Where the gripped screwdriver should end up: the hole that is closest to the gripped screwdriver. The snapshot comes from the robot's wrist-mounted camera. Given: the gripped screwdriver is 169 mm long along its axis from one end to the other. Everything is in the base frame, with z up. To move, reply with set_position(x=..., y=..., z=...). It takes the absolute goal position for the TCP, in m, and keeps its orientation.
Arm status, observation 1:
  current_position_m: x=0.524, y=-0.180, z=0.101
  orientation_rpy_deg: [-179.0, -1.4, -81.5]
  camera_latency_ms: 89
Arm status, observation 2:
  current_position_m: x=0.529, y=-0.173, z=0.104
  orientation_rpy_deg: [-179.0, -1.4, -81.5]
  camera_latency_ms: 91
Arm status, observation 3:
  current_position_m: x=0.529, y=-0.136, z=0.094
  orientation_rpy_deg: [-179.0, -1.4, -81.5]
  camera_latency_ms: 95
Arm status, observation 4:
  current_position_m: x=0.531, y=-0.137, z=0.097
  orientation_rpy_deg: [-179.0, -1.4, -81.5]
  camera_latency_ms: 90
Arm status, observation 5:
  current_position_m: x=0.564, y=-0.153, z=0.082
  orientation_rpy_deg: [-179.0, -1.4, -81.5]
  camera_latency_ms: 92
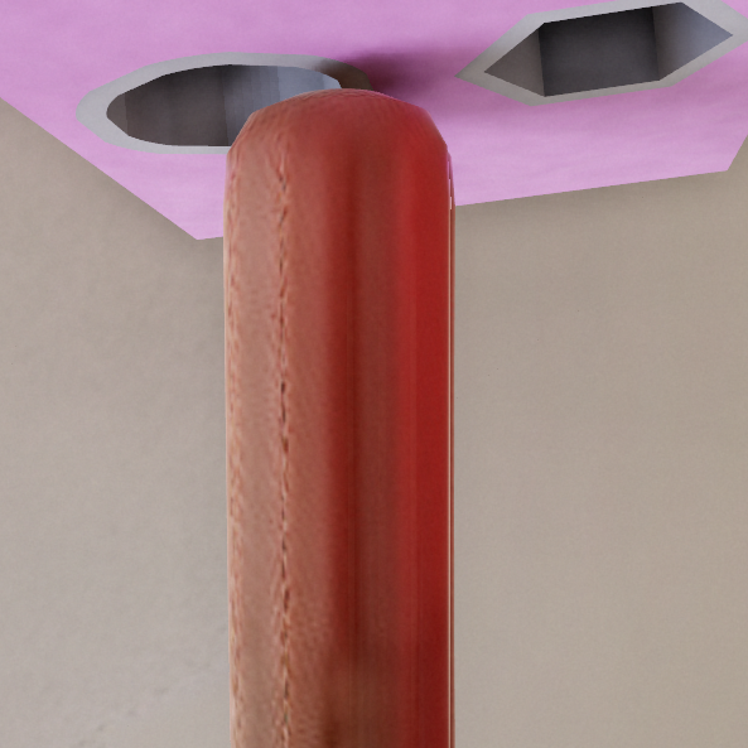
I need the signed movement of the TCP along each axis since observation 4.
x=0.033, y=-0.016, z=-0.015
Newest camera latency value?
92 ms
